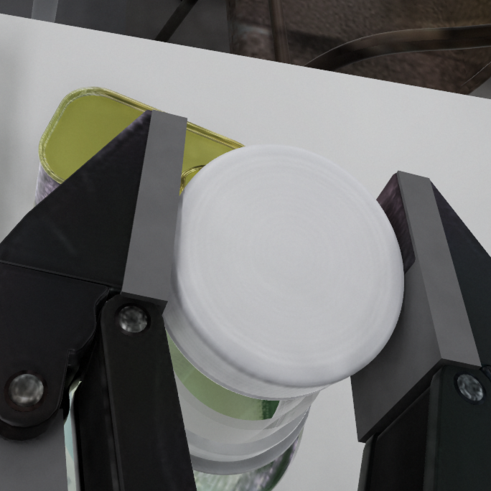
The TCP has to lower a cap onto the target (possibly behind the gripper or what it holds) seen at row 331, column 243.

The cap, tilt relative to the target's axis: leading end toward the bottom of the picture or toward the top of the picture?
up

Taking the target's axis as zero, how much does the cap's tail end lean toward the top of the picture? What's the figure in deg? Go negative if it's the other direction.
-9

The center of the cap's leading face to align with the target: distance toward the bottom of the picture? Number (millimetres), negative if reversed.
+2

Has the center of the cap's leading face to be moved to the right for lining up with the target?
yes

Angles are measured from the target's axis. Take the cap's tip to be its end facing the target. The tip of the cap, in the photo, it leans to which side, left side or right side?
right

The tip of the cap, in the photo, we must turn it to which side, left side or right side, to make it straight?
left

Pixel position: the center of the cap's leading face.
(266, 275)

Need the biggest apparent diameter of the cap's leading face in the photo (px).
241 px

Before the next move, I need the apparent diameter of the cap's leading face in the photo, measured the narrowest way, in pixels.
213 px

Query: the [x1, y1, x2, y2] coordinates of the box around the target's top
[152, 246, 330, 430]

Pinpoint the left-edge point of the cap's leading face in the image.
(151, 261)

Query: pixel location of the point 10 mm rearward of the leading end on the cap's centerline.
(287, 257)

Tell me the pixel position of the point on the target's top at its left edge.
(152, 321)

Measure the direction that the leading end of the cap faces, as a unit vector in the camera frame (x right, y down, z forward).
[-0.24, 0.47, 0.85]

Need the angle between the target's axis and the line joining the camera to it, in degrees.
29 deg

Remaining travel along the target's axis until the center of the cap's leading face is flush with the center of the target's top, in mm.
19 mm

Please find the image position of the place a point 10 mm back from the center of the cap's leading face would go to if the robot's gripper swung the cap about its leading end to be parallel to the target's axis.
(289, 248)

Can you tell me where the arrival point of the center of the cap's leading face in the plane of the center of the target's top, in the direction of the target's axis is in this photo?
(231, 317)

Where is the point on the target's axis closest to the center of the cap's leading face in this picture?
(281, 290)

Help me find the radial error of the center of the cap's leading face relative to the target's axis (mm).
3 mm
